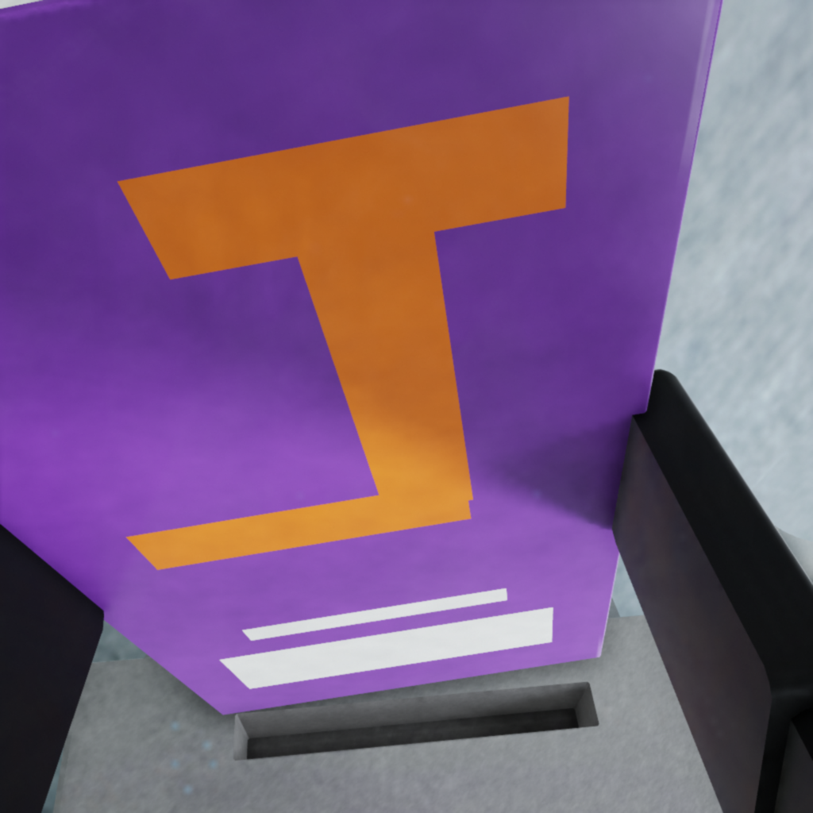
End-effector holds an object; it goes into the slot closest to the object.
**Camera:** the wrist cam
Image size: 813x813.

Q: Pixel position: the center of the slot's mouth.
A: (416, 719)

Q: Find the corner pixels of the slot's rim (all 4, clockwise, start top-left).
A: (235, 713), (589, 681), (599, 725), (233, 760)

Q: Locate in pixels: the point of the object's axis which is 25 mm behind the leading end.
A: (382, 609)

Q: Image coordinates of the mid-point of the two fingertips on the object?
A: (334, 466)

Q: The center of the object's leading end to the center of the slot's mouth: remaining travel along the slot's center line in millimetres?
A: 13 mm

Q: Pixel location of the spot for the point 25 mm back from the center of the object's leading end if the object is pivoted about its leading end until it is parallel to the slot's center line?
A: (408, 599)

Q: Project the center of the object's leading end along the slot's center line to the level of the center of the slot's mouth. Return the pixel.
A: (406, 692)

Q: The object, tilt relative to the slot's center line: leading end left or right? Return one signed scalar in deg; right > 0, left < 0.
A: +8

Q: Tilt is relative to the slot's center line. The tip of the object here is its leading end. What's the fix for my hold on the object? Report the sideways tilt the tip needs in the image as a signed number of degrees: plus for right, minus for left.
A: -8°

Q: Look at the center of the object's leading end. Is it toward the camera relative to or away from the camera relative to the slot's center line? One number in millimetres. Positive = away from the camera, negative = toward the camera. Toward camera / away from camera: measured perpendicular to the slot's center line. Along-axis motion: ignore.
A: +5

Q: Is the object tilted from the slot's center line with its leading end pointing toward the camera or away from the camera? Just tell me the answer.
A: away

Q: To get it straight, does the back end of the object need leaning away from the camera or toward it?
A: Away from the camera

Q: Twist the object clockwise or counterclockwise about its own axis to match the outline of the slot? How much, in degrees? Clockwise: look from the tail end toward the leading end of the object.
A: 1 deg clockwise
